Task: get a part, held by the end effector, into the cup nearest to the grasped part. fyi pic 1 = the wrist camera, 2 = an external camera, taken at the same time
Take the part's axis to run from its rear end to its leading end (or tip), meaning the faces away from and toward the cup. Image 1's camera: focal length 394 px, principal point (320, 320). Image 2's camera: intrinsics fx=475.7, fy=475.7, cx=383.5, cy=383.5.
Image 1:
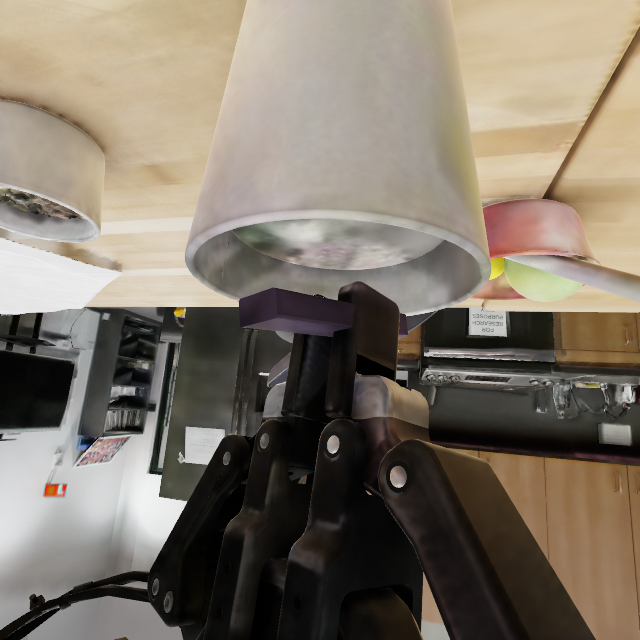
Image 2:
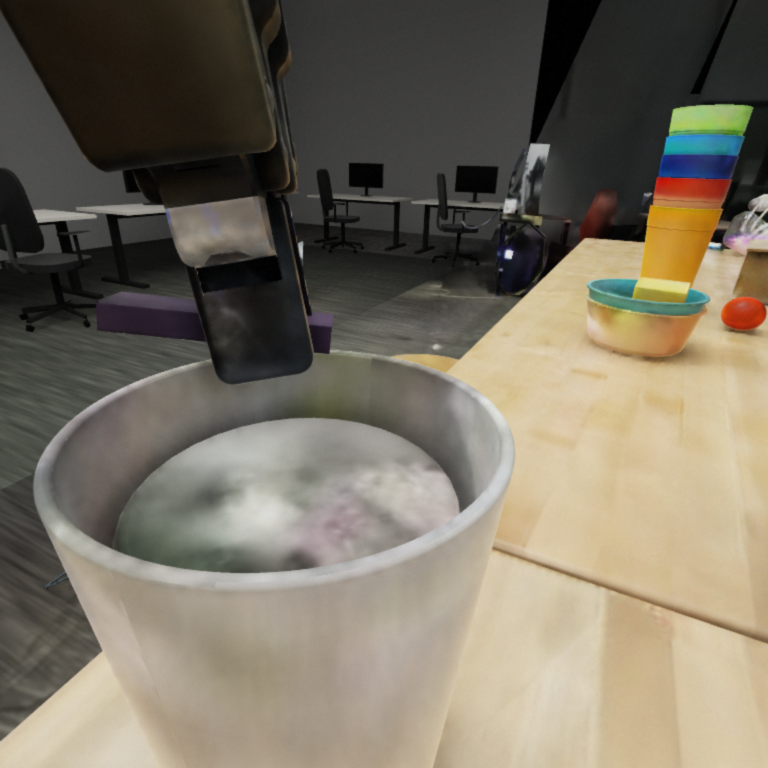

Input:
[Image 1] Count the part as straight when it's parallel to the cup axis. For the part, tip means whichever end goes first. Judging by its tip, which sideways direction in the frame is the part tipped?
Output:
Left
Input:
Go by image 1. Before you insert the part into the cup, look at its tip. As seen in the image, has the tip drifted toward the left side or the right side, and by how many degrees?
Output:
The left side, 7 degrees
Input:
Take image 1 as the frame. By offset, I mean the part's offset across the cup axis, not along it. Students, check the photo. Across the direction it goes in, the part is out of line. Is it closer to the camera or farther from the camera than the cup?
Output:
Closer
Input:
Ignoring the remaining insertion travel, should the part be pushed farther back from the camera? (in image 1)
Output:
Yes.
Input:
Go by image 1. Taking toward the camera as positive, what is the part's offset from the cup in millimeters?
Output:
24.9 mm
